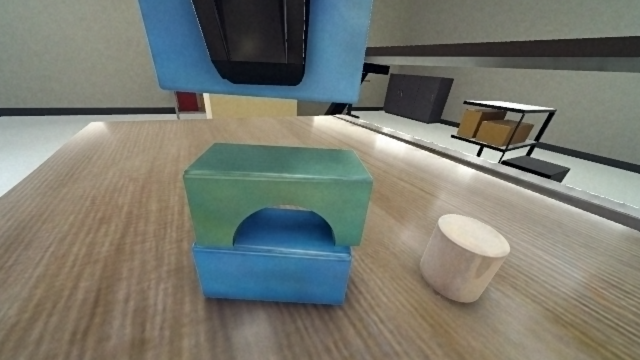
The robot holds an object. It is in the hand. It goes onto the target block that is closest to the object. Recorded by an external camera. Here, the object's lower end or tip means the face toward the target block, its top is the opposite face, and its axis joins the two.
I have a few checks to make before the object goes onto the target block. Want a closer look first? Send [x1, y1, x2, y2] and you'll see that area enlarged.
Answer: [130, 0, 470, 340]
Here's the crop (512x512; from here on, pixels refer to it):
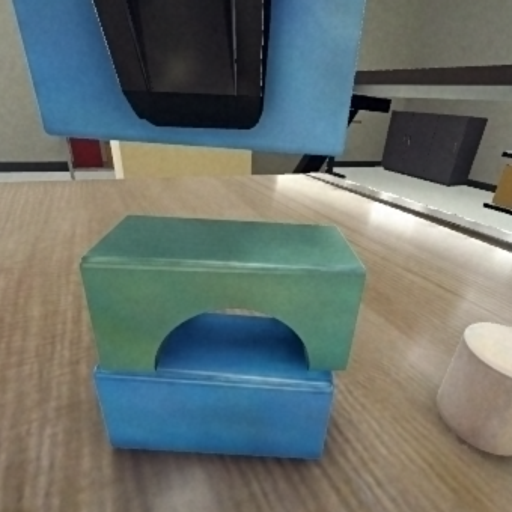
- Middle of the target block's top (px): (233, 238)
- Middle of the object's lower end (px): (208, 140)
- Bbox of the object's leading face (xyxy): [40, 126, 343, 157]
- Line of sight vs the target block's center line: 68.1 degrees
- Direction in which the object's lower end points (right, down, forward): [-0.08, 0.88, 0.46]
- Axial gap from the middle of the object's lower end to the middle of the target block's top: 21 mm
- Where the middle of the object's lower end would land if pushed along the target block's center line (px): (210, 222)

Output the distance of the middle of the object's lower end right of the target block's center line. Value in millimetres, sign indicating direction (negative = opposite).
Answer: -6

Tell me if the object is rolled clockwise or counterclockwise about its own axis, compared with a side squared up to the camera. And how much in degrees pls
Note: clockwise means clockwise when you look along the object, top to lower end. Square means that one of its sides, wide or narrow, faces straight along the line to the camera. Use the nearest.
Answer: Clockwise, 7.3 degrees

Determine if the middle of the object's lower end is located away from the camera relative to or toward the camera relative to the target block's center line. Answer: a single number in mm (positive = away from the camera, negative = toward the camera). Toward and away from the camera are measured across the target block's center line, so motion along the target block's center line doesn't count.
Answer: 12

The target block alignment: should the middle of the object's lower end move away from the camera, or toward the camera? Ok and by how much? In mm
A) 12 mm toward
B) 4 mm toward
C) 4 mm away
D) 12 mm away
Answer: A

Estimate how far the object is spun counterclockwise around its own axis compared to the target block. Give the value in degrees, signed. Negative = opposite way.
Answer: 0.2
